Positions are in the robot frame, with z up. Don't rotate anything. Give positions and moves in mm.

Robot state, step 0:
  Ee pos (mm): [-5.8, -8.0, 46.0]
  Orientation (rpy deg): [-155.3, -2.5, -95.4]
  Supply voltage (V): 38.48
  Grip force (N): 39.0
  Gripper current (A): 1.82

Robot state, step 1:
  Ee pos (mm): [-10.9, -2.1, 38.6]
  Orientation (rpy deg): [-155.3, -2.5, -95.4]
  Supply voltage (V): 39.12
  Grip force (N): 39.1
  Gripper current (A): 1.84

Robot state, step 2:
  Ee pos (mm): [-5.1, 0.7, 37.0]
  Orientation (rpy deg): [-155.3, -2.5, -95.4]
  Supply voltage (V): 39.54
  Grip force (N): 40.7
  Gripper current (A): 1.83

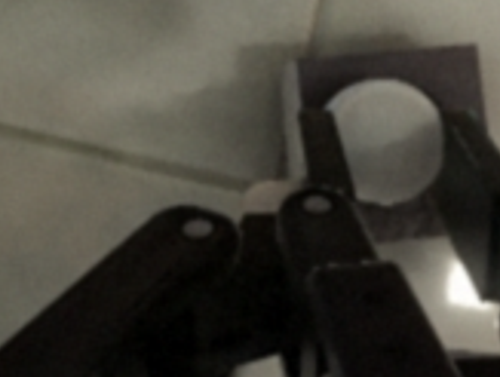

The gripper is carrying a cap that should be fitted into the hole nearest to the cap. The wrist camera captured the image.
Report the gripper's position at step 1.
[-10.9, -2.1, 38.6]
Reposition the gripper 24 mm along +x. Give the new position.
[18.9, 0.7, 37.0]
